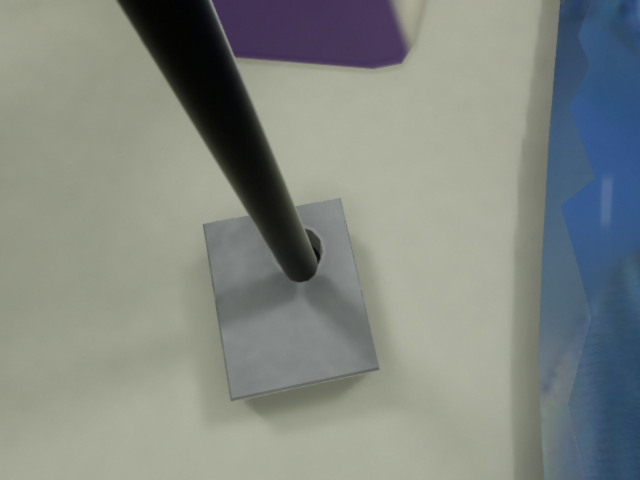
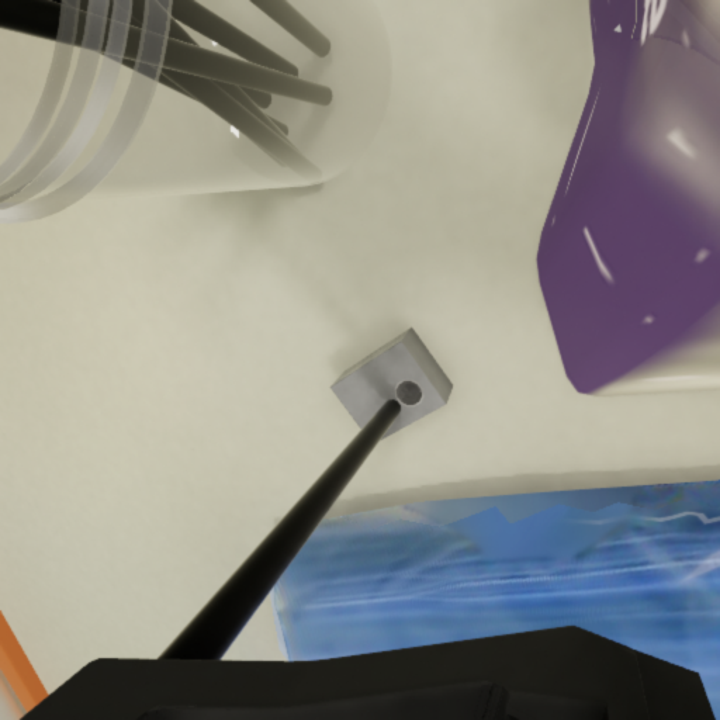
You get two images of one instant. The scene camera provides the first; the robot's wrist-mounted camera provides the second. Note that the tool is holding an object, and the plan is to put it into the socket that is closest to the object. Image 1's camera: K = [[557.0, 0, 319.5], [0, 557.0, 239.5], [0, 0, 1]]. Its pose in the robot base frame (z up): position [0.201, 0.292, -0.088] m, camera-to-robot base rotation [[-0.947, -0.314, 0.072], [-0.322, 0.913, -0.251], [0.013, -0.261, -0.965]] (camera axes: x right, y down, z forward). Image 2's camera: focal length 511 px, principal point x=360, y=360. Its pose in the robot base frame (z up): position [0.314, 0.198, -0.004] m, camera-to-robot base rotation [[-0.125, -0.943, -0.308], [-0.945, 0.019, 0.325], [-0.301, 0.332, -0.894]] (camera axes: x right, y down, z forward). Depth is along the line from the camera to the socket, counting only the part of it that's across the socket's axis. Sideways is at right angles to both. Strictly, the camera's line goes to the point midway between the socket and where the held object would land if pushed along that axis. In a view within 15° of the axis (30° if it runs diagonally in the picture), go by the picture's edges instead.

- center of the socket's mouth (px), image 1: x=298, y=250
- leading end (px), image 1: x=300, y=265
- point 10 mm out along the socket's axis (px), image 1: x=297, y=240
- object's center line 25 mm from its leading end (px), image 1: x=281, y=227
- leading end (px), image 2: x=392, y=408
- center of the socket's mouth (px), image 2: x=409, y=393
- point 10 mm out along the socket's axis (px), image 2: x=404, y=401
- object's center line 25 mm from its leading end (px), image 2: x=380, y=422
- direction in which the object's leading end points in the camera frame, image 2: [0.27, -0.17, 0.95]
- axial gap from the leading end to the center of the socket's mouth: 11 mm
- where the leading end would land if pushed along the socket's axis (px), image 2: x=397, y=398
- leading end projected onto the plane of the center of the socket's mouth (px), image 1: x=301, y=274
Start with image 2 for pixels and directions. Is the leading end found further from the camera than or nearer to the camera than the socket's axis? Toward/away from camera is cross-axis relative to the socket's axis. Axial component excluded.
further
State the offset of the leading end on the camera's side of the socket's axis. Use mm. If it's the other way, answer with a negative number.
-6
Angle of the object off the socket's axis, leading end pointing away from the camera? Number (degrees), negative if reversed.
9
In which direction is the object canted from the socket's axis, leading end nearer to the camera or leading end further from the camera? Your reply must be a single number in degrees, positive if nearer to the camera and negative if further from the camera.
-9
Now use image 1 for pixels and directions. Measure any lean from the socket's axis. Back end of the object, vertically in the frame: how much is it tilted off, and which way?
6°, up
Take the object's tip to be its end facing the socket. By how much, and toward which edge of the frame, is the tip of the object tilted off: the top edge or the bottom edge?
6° toward the bottom edge
